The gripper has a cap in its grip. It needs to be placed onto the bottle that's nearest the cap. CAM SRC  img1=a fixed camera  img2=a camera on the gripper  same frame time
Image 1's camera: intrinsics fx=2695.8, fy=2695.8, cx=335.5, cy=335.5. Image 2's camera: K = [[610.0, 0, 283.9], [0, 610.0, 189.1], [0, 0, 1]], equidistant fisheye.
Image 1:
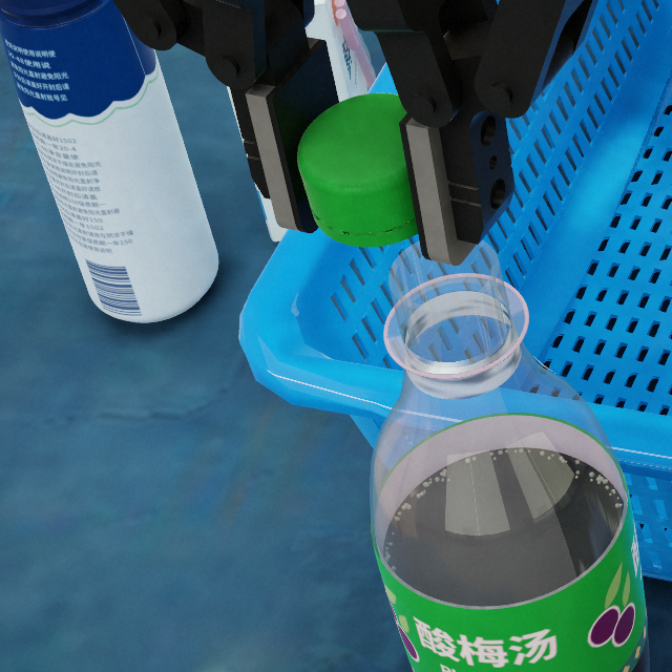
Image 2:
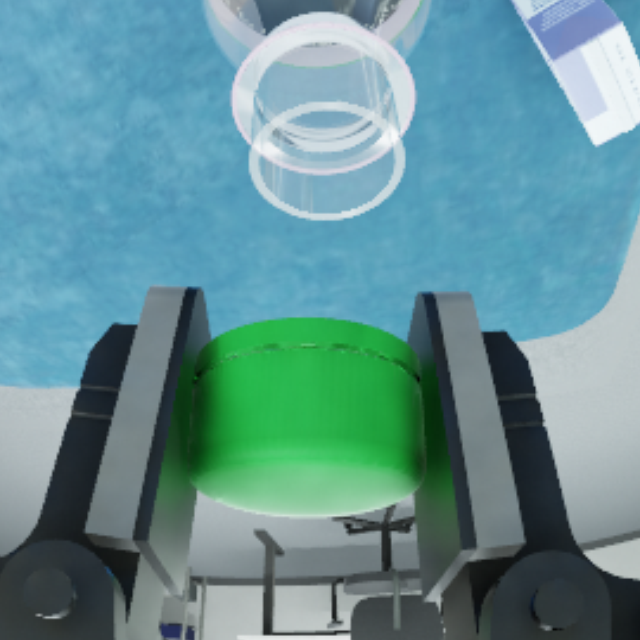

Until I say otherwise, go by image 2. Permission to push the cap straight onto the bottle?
No. Tilt the cap's tail end 3.2° toward the viewer, pivoting on its leading end. Shift the cap 4 mm to the right and 10 mm toward the viewer. Then slide it straight on.
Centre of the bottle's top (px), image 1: x=443, y=271
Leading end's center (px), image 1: x=382, y=195
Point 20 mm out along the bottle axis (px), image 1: x=428, y=205
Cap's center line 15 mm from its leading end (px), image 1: x=366, y=144
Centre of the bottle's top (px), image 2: x=327, y=165
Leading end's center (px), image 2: x=307, y=374
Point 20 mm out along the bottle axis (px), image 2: x=331, y=262
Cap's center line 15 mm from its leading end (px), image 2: x=306, y=479
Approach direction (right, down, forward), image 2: [0.02, -0.68, 0.73]
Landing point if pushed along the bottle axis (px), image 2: x=306, y=212
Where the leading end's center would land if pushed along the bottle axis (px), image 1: x=408, y=300
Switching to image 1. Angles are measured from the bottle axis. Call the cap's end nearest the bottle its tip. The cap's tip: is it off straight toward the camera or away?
Away, by 2.1°.
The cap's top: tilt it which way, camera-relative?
Away from the camera.
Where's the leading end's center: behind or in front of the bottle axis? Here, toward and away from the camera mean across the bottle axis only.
In front
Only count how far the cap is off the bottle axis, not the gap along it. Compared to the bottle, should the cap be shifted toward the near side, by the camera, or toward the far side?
Toward the far side, 6 mm.
